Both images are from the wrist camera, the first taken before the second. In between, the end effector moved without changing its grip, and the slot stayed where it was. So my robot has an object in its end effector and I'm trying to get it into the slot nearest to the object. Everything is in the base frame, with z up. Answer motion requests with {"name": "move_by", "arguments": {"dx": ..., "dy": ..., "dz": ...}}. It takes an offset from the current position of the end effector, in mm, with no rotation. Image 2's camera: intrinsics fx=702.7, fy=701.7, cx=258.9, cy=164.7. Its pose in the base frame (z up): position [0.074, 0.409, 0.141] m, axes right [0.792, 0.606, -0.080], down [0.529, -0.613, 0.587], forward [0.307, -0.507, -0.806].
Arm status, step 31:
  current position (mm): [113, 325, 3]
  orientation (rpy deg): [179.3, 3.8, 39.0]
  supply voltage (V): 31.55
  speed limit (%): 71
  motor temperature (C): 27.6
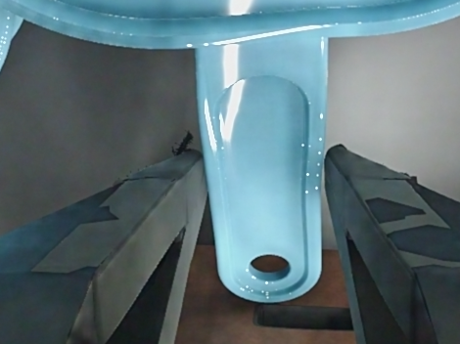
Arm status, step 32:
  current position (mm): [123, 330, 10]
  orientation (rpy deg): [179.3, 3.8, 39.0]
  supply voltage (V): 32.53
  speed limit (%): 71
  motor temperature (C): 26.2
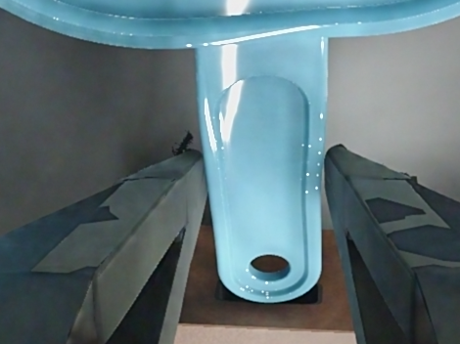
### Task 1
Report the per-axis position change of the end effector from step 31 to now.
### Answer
[10, 5, 7]

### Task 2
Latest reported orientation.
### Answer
[179.3, 3.8, 39.0]

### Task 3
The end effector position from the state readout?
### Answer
[123, 330, 10]
